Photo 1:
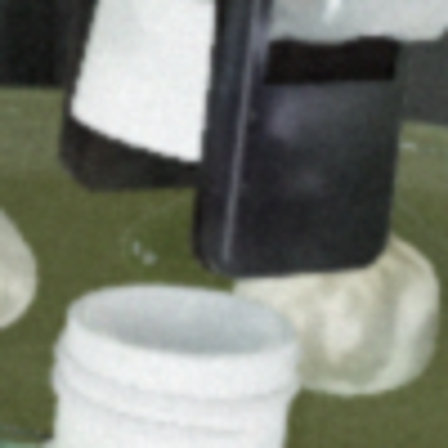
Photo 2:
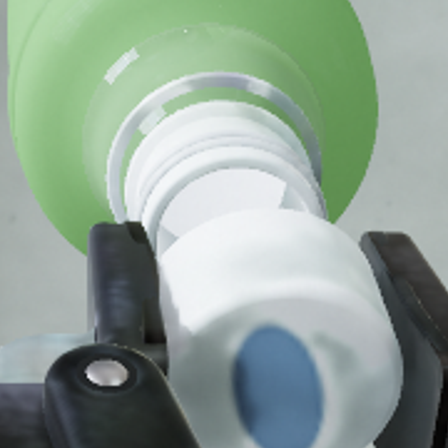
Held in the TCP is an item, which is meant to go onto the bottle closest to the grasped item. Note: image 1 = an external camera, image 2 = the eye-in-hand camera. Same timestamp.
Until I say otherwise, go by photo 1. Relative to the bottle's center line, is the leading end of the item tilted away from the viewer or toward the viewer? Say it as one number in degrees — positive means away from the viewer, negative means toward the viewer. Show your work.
If it were straight, the item would be seen about 76° from end-on
It's seen about 80° from end-on
Its tail end leans 80 - 76 = 4° away from the viewer, so its leading end points toward the viewer
=> -4

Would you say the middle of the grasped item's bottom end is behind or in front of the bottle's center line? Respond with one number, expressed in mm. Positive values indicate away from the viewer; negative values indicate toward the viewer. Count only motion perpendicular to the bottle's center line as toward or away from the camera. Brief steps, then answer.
Photo 1: leading end at (204, 139), bottle at (183, 318)
Photo 2: leading end at (257, 310), bottle at (235, 242)
Let g be the gap along the axis, d the offset away from photo 1's camera, and s the offset to the right in photo 1
s ≈ -0.1 mm
In photo 1 it looks 19.9 mm out along the axis: 0.95 g + 0.3 d = 19.9
In photo 2 it looks 0.0 mm across the axis (right is positive): 0.63 d - 0.78 s = 0.0
Solving: g = 21.0 mm, d = -0.1 mm
=> -0.1

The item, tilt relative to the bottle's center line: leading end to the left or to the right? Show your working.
Leading end at (204, 139)
10 mm back along its center line: (224, 52)
If it were straight, that would be at (214, 52)
The difference has a component of 10.2 px to the right
At about 9.05 px/mm, that's 10.2 / 9.05 = 1.1 mm
Its tail end leans asin(1.1 / 10) = 6° that way, so its leading end points to the left
=> Left
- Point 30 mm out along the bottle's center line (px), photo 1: (214, 59)
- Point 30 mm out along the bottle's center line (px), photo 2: (269, 346)
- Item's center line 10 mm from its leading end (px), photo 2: (269, 358)
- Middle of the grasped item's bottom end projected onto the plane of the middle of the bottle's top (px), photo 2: (235, 241)
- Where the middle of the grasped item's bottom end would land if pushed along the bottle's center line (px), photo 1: (182, 318)
